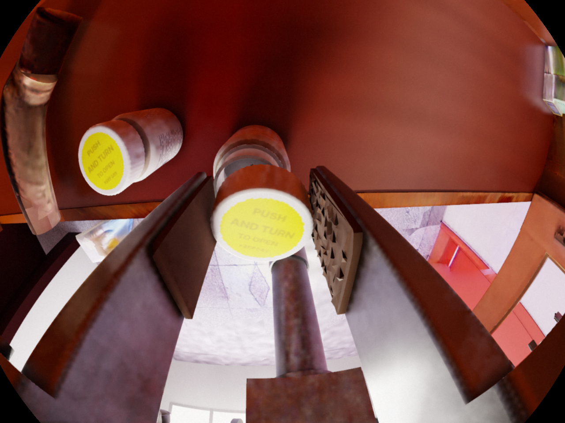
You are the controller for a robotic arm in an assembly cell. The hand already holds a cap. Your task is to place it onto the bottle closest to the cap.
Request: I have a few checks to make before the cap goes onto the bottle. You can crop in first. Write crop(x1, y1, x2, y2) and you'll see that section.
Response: crop(150, 110, 350, 310)
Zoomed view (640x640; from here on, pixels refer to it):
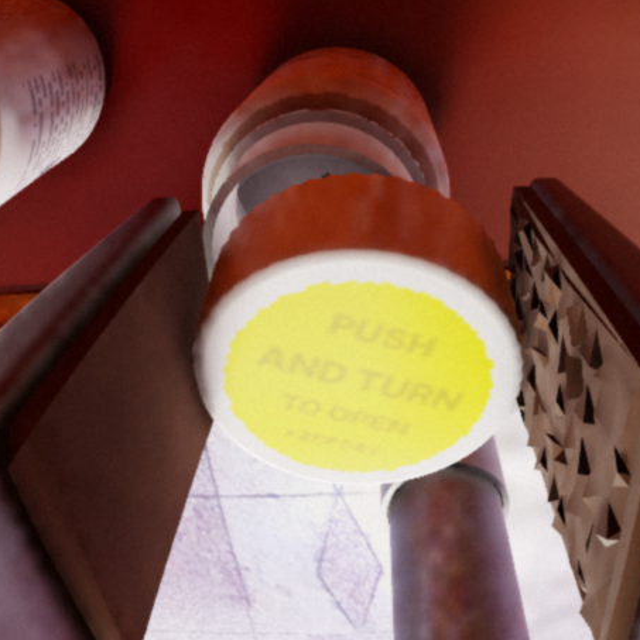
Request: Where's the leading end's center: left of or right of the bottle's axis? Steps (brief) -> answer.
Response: Leading end at [359, 304], bottle at [312, 253]
Gap along the axis ≈ 9.6 mm
Pushed straight on, it lands at [360, 273]
Its miss has a component of 50.0 px right
Scale that way ≈ 7.29 px/mm
Offset = 50.0 / 7.29 = 6.9 mm
Final answer: right
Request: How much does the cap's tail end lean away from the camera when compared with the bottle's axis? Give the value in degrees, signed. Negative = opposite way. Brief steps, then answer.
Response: If it were straight, the cap would be seen about 27° from end-on
It's seen about 38° from end-on
Its tail end leans 38 - 27 = 11° farther from the camera, so its leading end points closer to the camera
Final answer: 11
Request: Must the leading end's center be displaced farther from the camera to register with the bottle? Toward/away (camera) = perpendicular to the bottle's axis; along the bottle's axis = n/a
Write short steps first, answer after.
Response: Leading end at [359, 304], bottle at [312, 253]
Gap along the axis ≈ 9.6 mm
Pushed straight on, it lands at [360, 273]
Its miss has a component of 14.0 px farther from the camera
Scale that way ≈ 6.66 px/mm
Offset = 14.0 / 6.66 = 2.1 mm
Final answer: no
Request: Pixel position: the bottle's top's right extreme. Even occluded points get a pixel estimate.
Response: [426, 267]
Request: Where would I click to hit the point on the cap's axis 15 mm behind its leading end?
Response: [358, 389]
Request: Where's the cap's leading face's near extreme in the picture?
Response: [380, 173]
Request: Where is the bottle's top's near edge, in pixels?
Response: [325, 142]
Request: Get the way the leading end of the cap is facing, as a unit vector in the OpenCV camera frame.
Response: [-0.06, -0.64, 0.76]
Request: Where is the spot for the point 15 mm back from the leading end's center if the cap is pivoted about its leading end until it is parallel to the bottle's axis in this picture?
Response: [357, 368]
